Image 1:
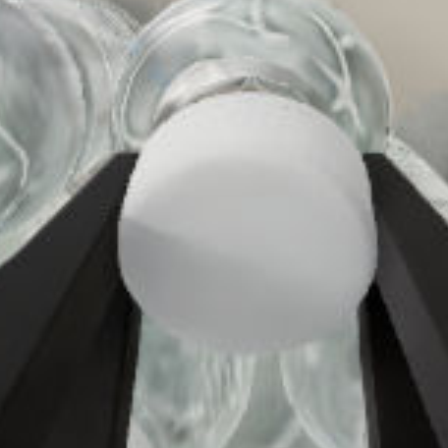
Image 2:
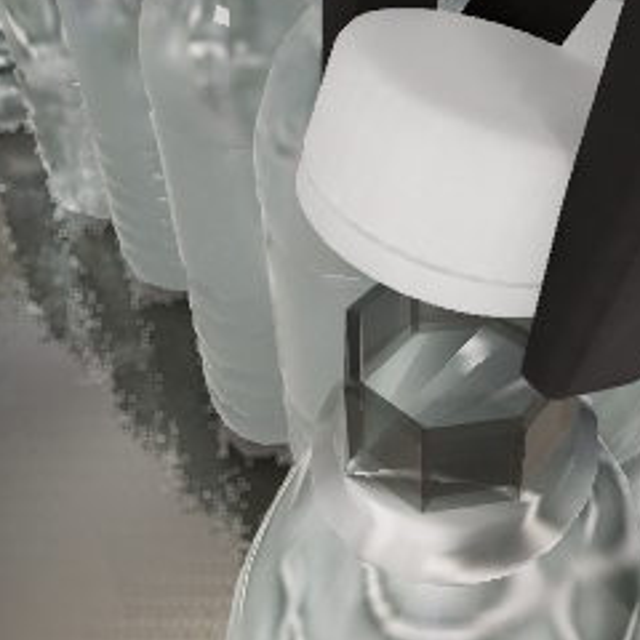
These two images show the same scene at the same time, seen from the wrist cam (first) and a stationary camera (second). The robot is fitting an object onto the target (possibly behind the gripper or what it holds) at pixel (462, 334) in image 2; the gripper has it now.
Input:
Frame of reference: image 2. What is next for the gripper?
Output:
Swing the object's tail end 15.8 degrees left and 11.7 degrees toward the camera, pivoting on its leading end. Shift the object 2 mm toward the camera. Then slide it straight on.
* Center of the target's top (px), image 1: x=240, y=172
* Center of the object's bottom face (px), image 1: x=251, y=196
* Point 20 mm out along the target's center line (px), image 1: x=234, y=202
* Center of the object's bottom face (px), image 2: x=458, y=213
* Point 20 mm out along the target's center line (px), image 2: x=468, y=172
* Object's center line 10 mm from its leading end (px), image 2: x=493, y=115
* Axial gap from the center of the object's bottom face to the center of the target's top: 14 mm
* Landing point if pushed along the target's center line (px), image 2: x=455, y=320
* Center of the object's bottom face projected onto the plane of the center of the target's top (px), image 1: x=253, y=176
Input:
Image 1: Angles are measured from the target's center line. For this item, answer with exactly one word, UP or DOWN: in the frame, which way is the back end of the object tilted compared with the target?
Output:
DOWN
